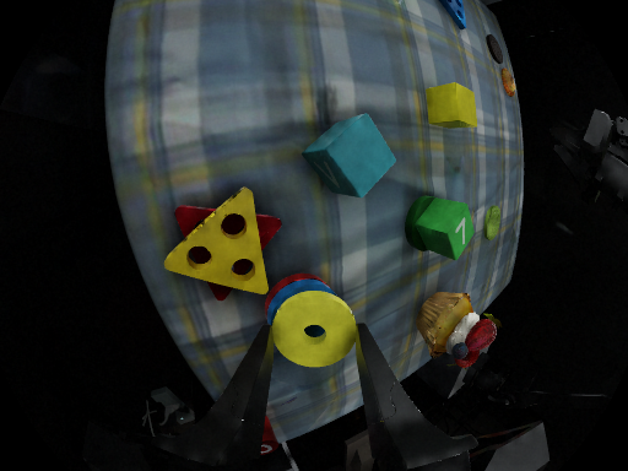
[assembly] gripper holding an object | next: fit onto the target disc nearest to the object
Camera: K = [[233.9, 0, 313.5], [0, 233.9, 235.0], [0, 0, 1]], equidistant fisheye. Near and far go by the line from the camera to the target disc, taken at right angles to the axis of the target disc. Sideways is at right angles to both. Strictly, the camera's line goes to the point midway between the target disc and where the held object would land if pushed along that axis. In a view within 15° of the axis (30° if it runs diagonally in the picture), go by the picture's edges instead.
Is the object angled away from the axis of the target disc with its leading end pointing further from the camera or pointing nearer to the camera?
Further
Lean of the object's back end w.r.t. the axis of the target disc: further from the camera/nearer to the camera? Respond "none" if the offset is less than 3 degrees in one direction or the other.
Nearer
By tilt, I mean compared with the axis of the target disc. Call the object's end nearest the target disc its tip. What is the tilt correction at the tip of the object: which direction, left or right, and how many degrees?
Left, 17.8°
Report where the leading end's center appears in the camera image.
(314, 327)
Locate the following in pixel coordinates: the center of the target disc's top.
(307, 318)
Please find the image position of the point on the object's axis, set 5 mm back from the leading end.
(314, 332)
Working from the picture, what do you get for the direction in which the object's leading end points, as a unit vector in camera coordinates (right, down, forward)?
[0.03, -0.11, 0.99]
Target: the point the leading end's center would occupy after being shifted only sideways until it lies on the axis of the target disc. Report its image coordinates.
(314, 328)
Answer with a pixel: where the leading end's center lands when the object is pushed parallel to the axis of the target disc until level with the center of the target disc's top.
(306, 317)
